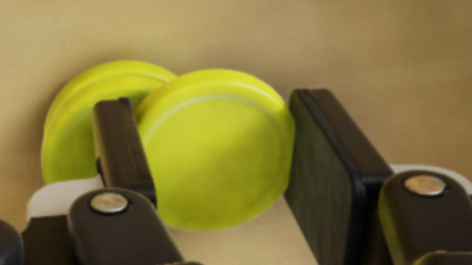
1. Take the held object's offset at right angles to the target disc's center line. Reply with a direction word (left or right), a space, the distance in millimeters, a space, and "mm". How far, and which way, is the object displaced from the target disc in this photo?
right 15 mm
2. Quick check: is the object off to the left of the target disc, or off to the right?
It's off to the right.
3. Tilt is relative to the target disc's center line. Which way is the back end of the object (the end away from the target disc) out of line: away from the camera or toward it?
Away from the camera
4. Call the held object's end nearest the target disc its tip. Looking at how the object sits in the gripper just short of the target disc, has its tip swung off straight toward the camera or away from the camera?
Its tip has swung 3° toward the camera.
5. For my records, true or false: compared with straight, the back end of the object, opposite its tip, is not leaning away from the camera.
False
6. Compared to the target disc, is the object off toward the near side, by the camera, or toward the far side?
Toward the near side, 1 mm.
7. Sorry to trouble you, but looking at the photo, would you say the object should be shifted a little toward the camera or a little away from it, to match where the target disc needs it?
away
